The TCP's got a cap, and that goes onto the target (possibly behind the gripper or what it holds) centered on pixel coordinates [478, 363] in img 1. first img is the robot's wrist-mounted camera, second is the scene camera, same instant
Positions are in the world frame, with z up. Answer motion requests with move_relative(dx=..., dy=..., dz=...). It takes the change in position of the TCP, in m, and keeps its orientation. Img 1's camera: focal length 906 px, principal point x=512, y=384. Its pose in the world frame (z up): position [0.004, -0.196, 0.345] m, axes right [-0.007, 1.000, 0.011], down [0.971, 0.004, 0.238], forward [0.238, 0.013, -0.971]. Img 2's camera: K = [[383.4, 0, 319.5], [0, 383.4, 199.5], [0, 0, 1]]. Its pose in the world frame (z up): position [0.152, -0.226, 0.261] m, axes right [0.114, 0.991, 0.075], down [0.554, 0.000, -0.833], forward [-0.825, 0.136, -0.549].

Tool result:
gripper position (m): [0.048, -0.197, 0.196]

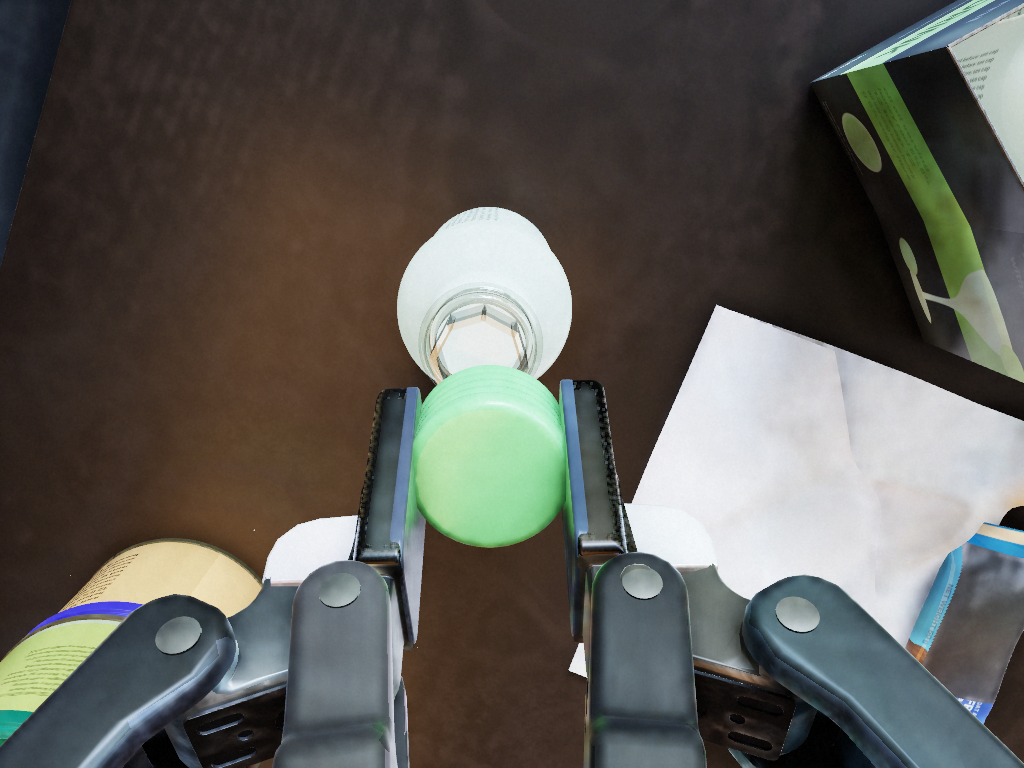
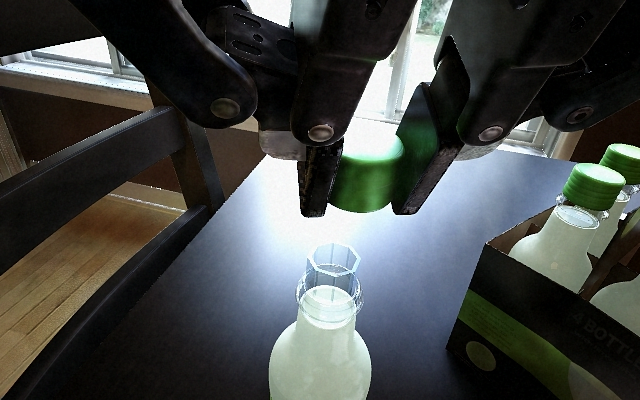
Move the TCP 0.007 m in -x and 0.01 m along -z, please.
move_relative(dx=-0.007, dy=0.000, dz=-0.010)
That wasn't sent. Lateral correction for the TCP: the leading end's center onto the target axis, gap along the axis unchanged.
move_relative(dx=-0.005, dy=-0.003, dz=0.000)
